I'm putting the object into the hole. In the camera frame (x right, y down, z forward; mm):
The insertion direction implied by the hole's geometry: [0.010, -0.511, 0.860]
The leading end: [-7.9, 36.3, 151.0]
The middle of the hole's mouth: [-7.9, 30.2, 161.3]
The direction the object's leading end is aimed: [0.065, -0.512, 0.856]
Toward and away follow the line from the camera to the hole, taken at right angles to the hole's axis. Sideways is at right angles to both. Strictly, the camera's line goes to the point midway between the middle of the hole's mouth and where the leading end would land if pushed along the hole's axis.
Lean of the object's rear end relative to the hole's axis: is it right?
No

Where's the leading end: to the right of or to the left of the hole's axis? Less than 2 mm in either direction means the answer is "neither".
neither

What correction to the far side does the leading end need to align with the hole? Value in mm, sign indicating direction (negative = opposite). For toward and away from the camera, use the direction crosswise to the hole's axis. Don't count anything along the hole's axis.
0
